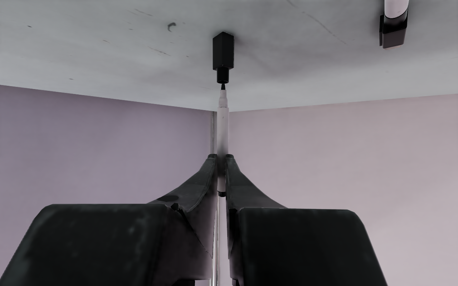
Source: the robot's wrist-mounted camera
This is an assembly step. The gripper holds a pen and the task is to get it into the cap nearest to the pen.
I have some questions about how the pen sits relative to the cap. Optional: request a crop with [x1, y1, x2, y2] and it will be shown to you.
[170, 50, 270, 150]
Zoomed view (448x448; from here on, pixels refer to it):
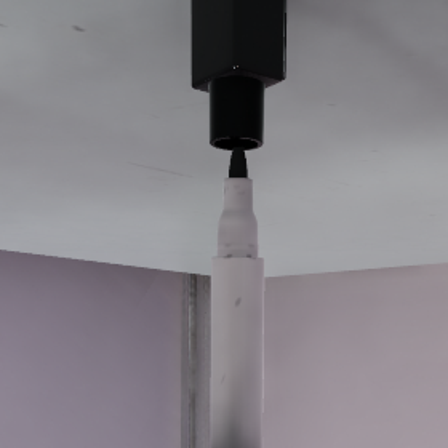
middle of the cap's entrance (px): (236, 144)
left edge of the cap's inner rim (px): (214, 143)
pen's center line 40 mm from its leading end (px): (236, 385)
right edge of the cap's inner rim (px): (258, 144)
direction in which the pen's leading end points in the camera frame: [0.01, -0.99, -0.16]
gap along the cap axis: 1 mm
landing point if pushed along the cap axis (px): (238, 139)
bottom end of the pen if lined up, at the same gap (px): (236, 151)
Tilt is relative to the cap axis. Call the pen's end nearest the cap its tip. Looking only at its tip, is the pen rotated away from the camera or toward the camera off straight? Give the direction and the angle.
Toward the camera, 6°
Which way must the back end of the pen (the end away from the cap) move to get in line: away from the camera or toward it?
Toward it
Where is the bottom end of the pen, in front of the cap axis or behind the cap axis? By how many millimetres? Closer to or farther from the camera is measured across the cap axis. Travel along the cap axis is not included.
in front, 3 mm
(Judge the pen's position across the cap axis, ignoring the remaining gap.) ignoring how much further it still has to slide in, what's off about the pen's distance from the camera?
it's too close
